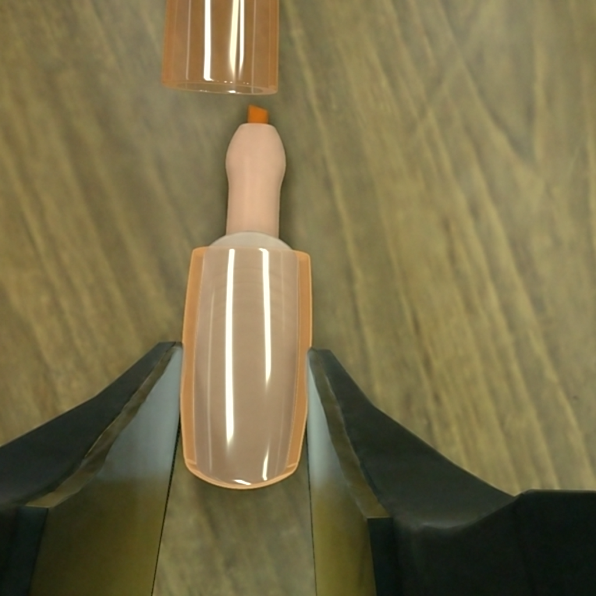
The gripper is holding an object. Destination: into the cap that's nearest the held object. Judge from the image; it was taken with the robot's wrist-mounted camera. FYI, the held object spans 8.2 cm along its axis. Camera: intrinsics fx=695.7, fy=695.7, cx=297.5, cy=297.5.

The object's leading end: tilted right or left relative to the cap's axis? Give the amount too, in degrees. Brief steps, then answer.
Leading end at (258, 105)
50 mm back along its center line: (248, 331)
If it were straight, that would be at (248, 328)
The difference has a component of 2.0 px left
At about 4.54 px/mm, that's 2.0 / 4.54 = 0.4 mm
Its rear end leans asin(0.4 / 50) = 0° that way
So: 0°
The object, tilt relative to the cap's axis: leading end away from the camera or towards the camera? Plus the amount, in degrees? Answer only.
Away, 16°
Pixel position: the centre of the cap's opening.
(219, 88)
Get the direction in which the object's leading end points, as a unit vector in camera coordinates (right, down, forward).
[0.03, -0.99, 0.14]
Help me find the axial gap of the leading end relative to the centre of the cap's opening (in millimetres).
3.0 mm
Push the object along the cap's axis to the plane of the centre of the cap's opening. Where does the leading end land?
(258, 91)
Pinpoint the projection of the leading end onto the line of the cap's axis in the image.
(219, 102)
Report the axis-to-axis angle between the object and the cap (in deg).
16°
